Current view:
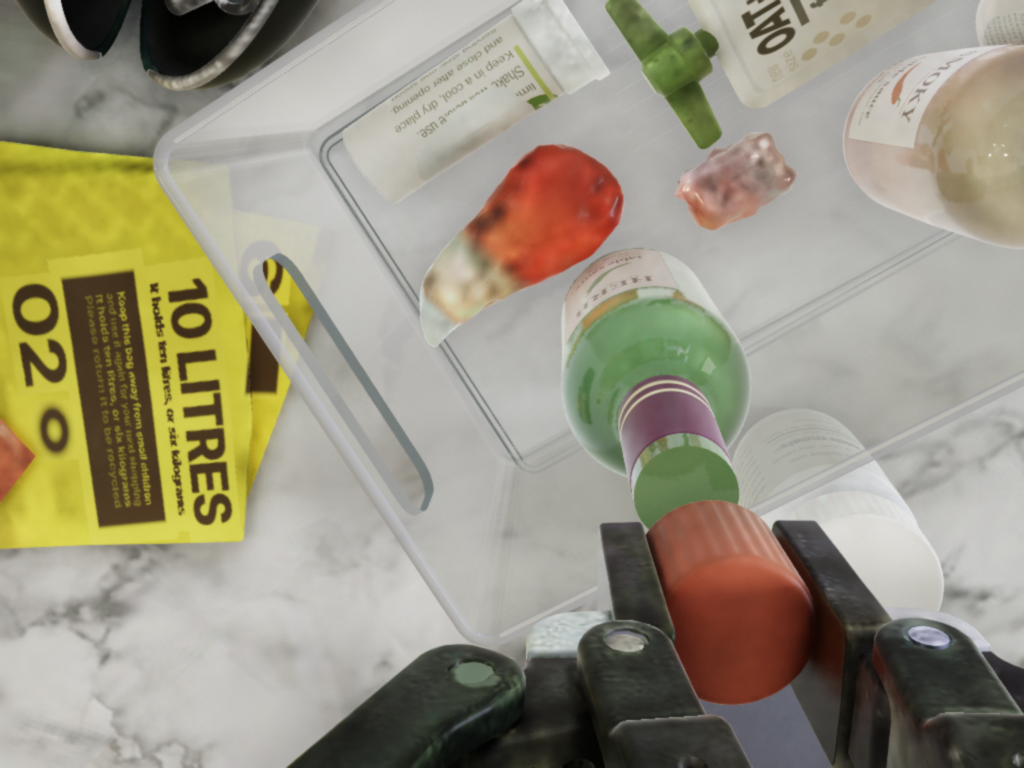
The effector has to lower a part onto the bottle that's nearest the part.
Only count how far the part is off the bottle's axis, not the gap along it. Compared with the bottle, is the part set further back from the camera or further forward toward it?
Further forward
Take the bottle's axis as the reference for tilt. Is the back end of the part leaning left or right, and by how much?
Right, 3°
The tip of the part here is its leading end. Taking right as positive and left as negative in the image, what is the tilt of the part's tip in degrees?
-3°
